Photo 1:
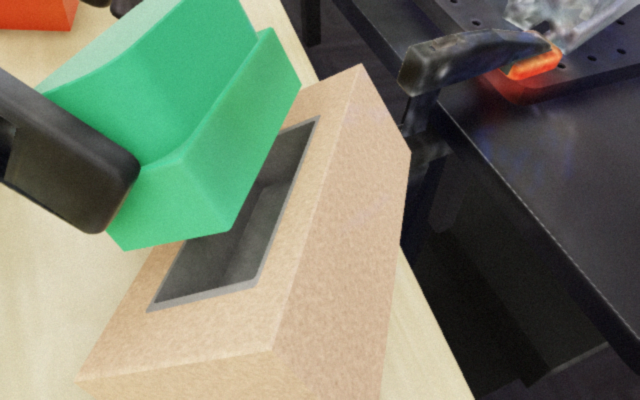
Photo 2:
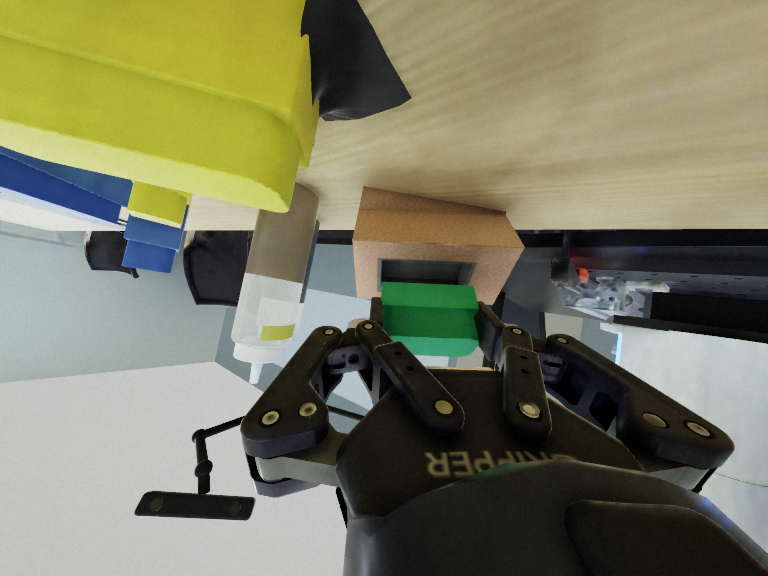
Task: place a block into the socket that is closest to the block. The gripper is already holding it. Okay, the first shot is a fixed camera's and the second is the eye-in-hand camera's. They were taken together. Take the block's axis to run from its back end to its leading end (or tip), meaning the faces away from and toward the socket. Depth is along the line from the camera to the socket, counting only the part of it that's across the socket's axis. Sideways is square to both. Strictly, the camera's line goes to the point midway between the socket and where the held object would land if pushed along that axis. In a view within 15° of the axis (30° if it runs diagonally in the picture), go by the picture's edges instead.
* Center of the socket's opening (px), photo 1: (243, 202)
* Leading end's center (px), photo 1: (222, 157)
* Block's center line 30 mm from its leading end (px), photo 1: (156, 57)
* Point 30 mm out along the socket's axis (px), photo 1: (174, 118)
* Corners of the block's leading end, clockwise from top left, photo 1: (218, 110), (302, 83), (229, 230), (121, 252)
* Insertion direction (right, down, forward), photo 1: [0.50, 0.71, 0.50]
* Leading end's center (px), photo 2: (424, 297)
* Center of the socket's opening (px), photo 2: (423, 278)
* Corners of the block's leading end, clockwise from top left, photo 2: (381, 281), (474, 285), (461, 310), (380, 306)
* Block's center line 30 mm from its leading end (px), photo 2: (427, 334)
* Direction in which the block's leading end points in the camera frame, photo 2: [0.03, -0.79, 0.61]
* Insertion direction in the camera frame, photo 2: [0.04, -0.73, 0.69]
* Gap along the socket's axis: 15 mm
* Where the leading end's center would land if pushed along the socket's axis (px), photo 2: (422, 282)
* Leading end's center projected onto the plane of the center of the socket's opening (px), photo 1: (254, 197)

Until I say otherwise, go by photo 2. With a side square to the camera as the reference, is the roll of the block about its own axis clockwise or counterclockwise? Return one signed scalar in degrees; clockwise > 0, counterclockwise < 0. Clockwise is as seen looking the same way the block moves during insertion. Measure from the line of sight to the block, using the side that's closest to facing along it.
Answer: 12

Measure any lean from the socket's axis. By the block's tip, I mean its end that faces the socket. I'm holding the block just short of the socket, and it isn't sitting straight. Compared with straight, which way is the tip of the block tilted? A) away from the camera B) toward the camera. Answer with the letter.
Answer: B

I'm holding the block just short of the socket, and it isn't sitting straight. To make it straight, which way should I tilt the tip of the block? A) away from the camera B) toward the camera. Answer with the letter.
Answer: A

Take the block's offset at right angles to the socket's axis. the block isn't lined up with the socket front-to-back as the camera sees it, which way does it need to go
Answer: forward, toward the camera

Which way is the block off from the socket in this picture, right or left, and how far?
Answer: Left, 1 mm

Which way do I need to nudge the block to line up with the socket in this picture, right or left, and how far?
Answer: Right, 1 mm

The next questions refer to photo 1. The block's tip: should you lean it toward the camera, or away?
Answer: toward

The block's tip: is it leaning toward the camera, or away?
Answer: away

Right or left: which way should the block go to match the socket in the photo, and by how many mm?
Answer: Left, 3 mm

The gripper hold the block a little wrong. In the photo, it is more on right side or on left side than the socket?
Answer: Right side
